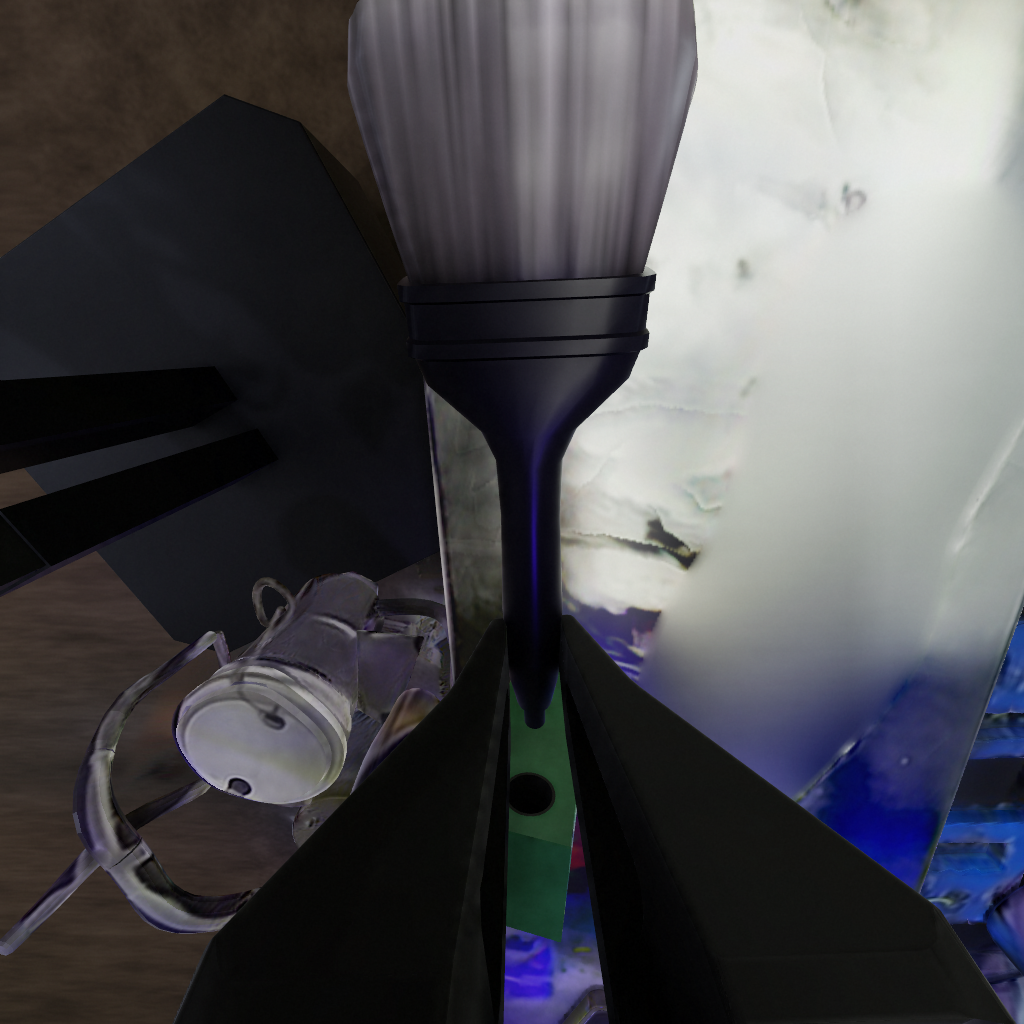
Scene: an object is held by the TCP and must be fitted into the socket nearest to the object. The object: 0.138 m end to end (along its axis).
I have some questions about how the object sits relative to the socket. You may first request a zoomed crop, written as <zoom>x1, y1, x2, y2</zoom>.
<zoom>360, 550, 700, 890</zoom>
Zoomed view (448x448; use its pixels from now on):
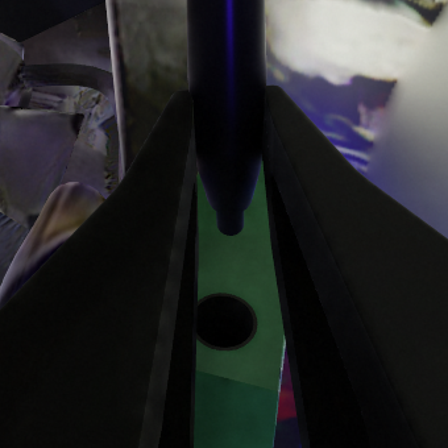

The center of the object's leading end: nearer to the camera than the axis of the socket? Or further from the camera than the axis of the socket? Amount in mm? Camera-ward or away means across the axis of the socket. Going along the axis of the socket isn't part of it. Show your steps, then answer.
Leading end at (230, 222), socket at (223, 320)
Gap along the axis ≈ 27.0 mm
Pushed straight in, it lands at (224, 321)
Its miss has a component of 0.9 px nearer to the camera
Scale that way ≈ 4.07 px/mm
Offset = 0.9 / 4.07 = 0.2 mm
Final answer: Nearer, 0.2 mm

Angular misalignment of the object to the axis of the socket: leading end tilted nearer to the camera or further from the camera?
Further

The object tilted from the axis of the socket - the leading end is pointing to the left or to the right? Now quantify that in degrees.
Right, 3 degrees
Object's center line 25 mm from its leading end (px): (228, 144)
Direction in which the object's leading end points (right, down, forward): [0.04, 0.82, 0.58]
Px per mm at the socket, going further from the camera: 4.1
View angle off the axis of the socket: 40 degrees
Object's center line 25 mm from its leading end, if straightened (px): (236, 118)
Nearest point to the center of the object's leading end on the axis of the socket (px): (229, 221)
